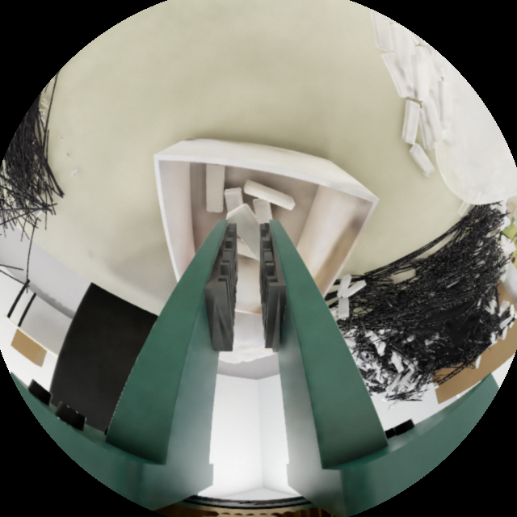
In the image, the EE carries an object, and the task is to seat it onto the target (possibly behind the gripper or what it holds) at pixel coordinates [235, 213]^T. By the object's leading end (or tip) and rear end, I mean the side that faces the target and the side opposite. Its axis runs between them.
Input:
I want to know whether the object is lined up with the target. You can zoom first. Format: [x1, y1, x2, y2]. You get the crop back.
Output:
[190, 130, 340, 280]
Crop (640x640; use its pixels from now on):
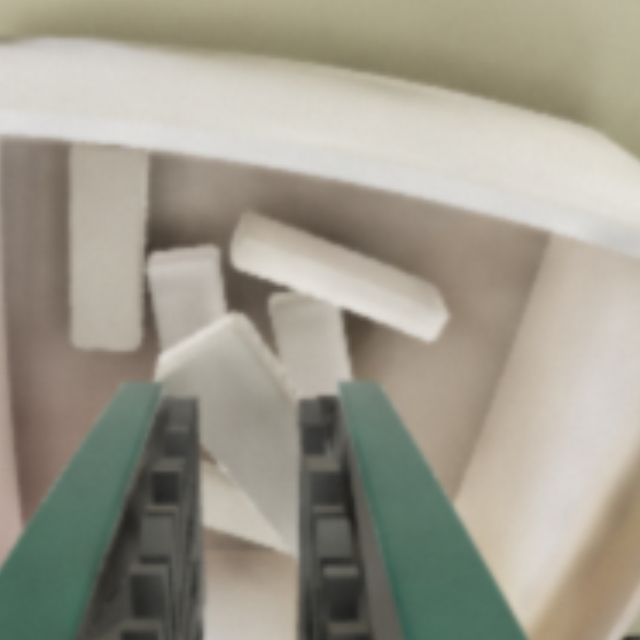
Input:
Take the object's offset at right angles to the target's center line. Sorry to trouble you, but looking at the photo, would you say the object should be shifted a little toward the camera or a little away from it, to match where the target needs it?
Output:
away
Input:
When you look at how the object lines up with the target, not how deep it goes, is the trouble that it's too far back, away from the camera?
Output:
No
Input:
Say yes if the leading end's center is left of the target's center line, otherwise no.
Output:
no
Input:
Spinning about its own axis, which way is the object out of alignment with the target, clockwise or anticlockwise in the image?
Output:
It's out anticlockwise.
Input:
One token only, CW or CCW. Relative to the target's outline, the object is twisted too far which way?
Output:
CCW
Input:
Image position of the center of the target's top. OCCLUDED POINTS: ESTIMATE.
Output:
(195, 356)
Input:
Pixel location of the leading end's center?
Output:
(279, 442)
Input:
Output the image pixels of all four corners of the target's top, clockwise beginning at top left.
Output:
(143, 265), (217, 256), (242, 438), (178, 444)
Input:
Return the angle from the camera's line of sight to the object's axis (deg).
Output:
33°
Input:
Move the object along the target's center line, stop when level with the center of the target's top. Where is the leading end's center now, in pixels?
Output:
(272, 299)
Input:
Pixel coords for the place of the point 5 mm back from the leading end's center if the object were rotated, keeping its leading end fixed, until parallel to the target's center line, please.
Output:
(281, 470)
